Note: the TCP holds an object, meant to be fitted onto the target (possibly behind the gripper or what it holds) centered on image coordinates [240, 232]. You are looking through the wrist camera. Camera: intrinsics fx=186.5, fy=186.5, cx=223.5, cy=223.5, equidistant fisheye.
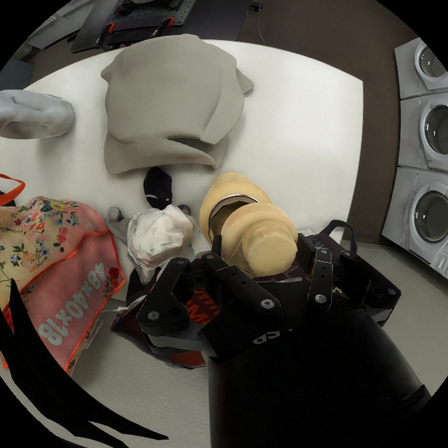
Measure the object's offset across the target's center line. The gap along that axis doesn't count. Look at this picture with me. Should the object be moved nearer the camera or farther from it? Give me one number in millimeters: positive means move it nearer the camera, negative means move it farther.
+6 mm

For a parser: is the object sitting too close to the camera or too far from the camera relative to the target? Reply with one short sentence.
It is too far from the camera.

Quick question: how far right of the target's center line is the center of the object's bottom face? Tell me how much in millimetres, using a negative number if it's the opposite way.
14

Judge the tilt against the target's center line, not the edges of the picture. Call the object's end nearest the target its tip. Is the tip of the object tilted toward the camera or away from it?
toward

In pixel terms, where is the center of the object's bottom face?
(256, 236)

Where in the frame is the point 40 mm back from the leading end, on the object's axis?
(265, 262)

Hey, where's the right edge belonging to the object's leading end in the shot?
(291, 225)

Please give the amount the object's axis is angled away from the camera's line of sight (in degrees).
33.2°

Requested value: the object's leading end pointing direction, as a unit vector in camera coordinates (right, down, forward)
[-0.02, -0.46, 0.89]

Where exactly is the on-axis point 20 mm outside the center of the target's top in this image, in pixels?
(242, 240)

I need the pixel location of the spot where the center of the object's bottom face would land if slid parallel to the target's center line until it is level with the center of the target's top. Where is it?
(255, 233)

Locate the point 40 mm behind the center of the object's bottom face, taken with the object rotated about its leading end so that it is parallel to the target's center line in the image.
(265, 256)
